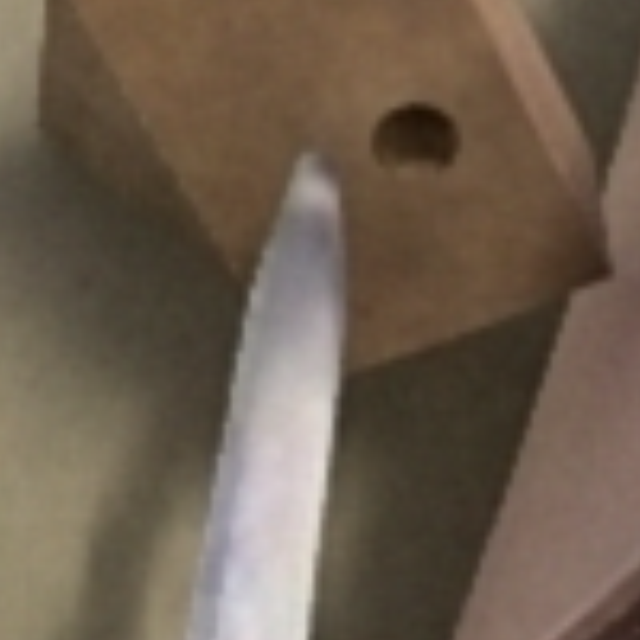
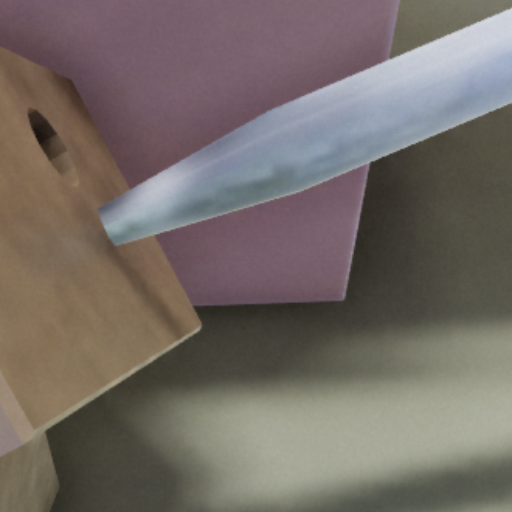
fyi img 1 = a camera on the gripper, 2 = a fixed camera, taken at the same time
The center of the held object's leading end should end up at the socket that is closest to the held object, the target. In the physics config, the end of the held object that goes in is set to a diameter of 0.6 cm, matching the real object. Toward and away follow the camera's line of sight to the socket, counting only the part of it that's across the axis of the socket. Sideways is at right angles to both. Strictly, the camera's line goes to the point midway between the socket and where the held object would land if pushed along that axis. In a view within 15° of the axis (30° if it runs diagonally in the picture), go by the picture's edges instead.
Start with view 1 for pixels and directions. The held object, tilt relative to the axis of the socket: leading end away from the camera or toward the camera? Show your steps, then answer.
If it were straight, the held object would be seen about 32° from end-on
It's seen about 39° from end-on
Its back end leans 39 - 32 = 7° away from the camera, so its leading end points toward the camera
So: toward

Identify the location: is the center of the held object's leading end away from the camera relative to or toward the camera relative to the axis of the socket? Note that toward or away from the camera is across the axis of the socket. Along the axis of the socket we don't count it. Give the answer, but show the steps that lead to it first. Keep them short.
View 1: leading end at (316, 169), socket at (415, 141)
View 2: leading end at (107, 227), socket at (54, 147)
Let g be the gap along the axis, d the offset away from view 1's camera, and s the offset to the right in view 1
s ≈ -7.3 mm
In view 1 it looks 2.1 mm out along the axis: 0.51 g + 0.86 d + 0.05 s = 2.1
In view 2 it looks 0.3 mm out along the axis: 0.97 g + 0.18 d + 0.16 s = 0.3
Solving: g = 1.1 mm, d = 2.2 mm
So: away
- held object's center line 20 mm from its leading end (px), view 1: (293, 353)
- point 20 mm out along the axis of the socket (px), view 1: (413, 295)
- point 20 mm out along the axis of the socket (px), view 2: (277, 21)
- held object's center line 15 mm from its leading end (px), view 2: (283, 149)
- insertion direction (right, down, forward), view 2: [-0.89, 0.45, 0.13]
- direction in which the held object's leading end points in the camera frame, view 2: [-0.92, 0.40, 0.02]
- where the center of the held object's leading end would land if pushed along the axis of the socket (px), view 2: (95, 233)
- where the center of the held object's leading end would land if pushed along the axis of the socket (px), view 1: (317, 161)
